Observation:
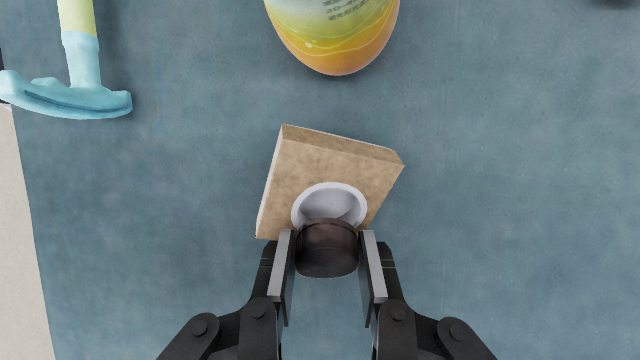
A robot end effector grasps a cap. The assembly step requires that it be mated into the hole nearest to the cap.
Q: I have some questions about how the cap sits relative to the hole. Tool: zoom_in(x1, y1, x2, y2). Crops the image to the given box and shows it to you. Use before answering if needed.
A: zoom_in(240, 160, 380, 300)
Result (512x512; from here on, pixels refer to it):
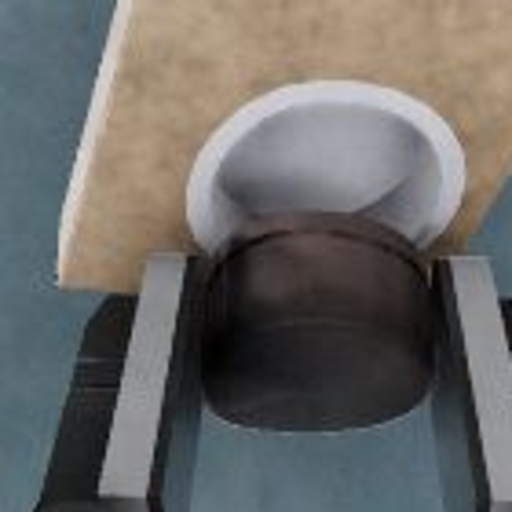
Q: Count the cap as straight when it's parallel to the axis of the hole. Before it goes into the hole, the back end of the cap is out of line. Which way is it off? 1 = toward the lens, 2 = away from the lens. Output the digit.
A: 2
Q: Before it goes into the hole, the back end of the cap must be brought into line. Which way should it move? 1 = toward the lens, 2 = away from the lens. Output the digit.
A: 1
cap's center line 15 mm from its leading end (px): [316, 374]
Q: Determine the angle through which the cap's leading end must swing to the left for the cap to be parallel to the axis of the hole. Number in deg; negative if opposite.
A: 8
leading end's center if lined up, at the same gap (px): [330, 220]
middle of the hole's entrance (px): [324, 194]
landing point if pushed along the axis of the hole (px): [309, 249]
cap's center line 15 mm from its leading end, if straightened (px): [331, 366]
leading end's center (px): [314, 275]
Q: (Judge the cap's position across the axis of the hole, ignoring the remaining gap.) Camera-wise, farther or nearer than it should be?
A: Farther
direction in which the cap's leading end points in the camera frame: [0.00, -0.70, 0.71]
